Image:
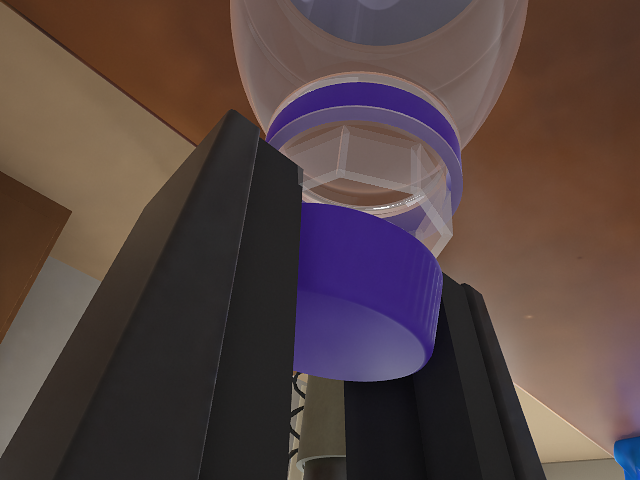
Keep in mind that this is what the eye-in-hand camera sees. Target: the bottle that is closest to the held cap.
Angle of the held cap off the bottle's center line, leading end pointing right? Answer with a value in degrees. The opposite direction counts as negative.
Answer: 5
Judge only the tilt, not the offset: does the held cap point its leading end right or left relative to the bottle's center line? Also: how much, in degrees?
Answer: 5° right
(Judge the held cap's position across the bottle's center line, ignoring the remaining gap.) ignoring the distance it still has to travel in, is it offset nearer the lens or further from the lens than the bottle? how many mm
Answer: further from the lens, 6.4 mm
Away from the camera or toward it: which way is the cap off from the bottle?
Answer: away
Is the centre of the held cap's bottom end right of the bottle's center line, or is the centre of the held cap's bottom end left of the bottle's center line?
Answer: Left
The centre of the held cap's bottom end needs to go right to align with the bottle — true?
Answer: Yes
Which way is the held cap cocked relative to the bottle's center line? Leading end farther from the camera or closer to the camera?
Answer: Closer
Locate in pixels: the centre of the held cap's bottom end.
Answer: (332, 269)
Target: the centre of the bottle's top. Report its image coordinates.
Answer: (353, 237)
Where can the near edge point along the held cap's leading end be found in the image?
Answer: (336, 203)
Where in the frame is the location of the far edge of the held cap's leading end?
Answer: (329, 315)
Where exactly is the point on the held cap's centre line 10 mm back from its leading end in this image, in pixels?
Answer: (318, 330)
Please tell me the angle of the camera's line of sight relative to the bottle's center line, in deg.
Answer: 53
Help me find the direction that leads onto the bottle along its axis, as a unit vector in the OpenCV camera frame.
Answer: [0.12, -0.80, 0.59]
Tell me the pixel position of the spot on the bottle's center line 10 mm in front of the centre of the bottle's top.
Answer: (347, 298)
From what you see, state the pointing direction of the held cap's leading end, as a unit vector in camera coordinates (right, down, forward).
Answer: [0.20, -0.82, 0.54]
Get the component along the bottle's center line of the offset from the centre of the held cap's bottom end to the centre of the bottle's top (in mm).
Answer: 1.7
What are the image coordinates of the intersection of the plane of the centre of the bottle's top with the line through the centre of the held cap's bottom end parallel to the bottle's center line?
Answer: (333, 260)
